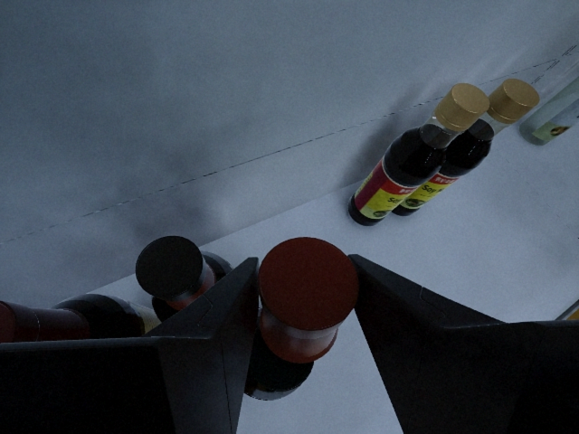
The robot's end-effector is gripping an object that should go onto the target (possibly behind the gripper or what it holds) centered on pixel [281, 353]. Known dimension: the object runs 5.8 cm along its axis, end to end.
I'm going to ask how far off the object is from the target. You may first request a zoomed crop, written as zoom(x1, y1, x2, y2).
zoom(210, 210, 430, 430)
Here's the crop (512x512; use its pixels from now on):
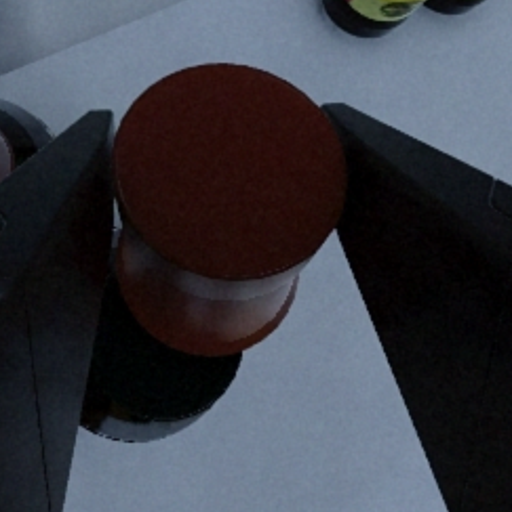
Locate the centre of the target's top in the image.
[165, 334]
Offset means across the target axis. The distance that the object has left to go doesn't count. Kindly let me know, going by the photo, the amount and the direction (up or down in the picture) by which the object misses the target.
Up, 14.7 mm
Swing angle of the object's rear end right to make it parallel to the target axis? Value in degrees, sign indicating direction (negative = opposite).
6
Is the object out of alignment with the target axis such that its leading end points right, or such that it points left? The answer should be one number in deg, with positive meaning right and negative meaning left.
6
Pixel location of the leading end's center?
[207, 258]
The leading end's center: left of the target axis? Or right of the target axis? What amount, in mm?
Right, 8.1 mm
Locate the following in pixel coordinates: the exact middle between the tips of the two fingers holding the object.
[204, 135]
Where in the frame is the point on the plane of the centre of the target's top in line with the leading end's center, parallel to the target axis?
[203, 260]
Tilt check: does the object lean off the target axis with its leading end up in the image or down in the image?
Down
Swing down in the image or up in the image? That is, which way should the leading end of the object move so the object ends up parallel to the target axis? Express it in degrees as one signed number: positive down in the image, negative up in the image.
-8
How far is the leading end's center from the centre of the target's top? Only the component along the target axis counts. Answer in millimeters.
Hard to tell from nearly end-on: about 0 to 9 mm. A look from the side would settle it.
